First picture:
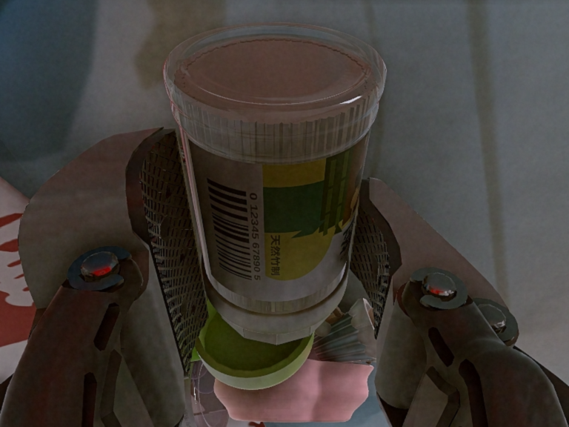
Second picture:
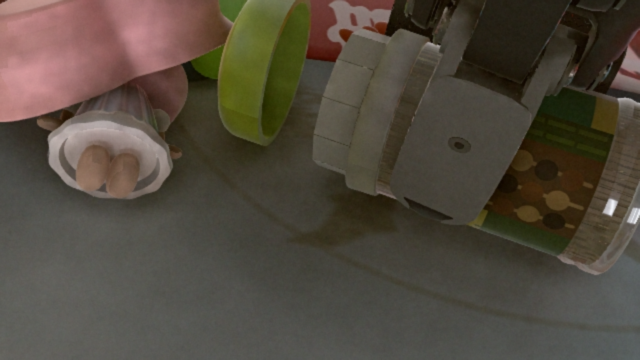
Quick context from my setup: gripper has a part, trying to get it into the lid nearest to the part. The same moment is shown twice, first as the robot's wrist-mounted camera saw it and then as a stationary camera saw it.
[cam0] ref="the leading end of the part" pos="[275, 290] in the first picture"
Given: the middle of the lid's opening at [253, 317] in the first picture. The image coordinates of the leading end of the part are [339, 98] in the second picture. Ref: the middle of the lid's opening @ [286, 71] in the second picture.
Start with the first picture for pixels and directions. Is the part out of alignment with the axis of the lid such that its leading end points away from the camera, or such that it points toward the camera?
away

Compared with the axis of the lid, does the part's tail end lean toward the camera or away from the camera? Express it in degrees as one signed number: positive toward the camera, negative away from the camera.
2

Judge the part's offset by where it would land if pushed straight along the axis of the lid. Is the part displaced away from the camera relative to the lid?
No

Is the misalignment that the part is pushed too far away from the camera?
No

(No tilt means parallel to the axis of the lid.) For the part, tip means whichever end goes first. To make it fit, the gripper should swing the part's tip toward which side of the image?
Right

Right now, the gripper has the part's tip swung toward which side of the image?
Left
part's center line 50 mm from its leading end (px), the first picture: [275, 160]
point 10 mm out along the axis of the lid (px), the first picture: [249, 300]
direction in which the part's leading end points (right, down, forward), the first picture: [-0.01, 0.73, 0.68]
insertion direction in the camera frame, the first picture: [0.07, 0.74, 0.67]
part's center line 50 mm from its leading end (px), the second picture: [528, 159]
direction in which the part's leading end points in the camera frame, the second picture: [-0.92, -0.33, 0.20]
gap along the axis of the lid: 17.8 mm
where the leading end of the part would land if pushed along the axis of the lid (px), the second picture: [276, 79]
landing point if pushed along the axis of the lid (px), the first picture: [279, 322]
